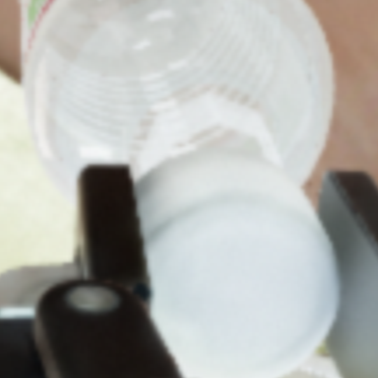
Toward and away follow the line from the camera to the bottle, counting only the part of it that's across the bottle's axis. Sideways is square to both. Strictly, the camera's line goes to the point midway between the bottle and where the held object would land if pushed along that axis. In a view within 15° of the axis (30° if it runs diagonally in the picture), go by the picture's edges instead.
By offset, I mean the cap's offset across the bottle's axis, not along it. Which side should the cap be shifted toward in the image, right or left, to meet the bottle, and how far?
Right, 4.5 mm
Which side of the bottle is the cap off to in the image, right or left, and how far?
Left, 4.5 mm
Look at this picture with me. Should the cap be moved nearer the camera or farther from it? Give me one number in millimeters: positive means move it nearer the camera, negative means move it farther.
-7.7 mm
